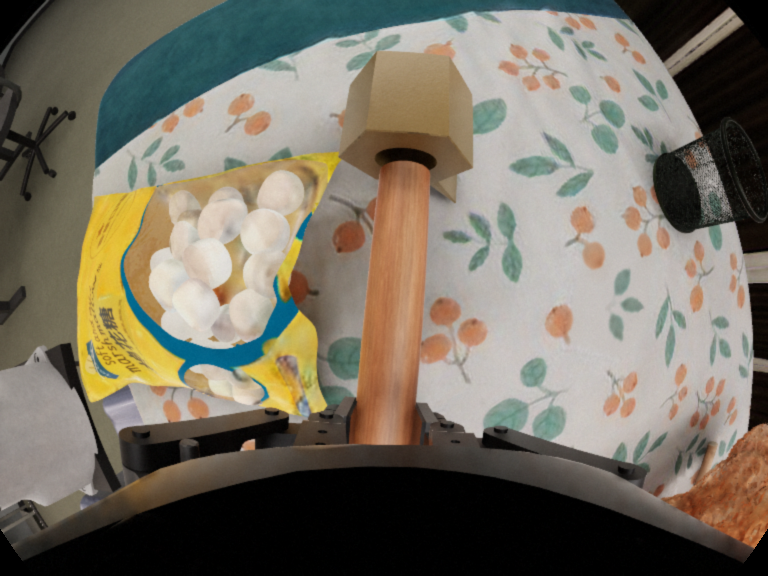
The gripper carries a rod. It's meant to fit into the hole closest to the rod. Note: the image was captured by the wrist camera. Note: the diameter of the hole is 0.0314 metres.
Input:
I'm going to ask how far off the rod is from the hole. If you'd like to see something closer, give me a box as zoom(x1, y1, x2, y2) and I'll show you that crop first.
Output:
zoom(270, 120, 510, 360)
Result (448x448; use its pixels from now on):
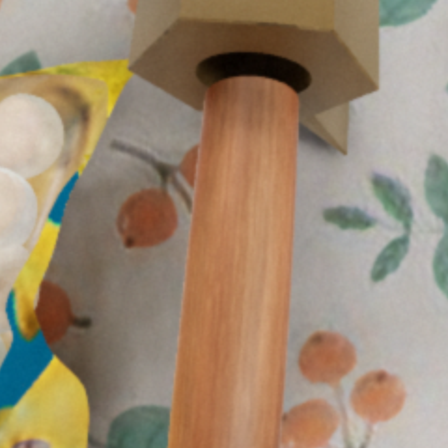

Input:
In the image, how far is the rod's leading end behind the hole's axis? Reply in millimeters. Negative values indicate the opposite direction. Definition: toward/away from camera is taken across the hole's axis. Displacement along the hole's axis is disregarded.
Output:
5

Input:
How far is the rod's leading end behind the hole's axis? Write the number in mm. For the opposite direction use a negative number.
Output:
5

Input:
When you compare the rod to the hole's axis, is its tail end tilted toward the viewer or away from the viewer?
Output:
toward

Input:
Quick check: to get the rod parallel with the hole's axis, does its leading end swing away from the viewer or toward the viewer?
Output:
toward
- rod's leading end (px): (252,99)
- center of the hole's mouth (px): (253,77)
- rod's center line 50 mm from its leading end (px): (239,274)
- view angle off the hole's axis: 66°
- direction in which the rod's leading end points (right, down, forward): [0.08, -0.99, 0.13]
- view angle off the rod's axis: 61°
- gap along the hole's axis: 4 mm
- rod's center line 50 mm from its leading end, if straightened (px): (237,277)
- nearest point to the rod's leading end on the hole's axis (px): (252,91)
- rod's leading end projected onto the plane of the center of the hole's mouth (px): (253,85)
